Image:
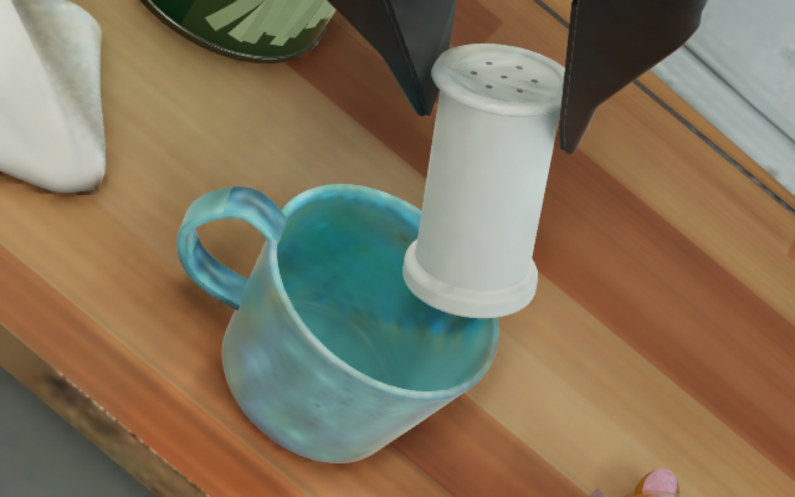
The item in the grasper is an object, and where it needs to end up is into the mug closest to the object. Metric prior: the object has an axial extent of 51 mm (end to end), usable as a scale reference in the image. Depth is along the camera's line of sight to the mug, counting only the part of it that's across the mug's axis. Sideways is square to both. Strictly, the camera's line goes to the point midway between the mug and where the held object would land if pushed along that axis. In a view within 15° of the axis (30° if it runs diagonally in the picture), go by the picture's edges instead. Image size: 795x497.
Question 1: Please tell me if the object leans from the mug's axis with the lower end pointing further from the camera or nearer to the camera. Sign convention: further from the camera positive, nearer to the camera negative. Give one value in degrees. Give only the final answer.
-3.6
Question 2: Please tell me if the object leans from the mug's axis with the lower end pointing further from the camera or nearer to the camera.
nearer
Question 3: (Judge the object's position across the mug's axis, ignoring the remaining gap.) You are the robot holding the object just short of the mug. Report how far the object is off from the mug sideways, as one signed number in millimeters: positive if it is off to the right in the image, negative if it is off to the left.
+12.9 mm
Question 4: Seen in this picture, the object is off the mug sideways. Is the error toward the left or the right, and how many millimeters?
Toward the right, 12.9 mm
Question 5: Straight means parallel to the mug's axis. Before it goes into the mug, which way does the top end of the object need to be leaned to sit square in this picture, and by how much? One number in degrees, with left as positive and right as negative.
-26.3°
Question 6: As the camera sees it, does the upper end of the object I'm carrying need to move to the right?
Yes
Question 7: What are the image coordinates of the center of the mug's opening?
[388, 285]
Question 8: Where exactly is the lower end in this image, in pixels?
[468, 282]
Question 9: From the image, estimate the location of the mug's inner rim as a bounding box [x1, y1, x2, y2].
[278, 189, 492, 390]
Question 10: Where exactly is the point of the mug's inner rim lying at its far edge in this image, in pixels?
[440, 228]
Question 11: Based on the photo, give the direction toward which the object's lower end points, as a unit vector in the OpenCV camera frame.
[-0.12, 0.84, 0.52]
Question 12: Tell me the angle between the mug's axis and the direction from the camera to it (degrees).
48.7
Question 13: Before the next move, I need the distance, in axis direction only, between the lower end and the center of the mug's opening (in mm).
14.8
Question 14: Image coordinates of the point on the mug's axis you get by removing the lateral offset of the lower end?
[421, 247]
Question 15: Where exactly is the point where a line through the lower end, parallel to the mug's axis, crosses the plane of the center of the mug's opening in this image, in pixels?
[435, 319]
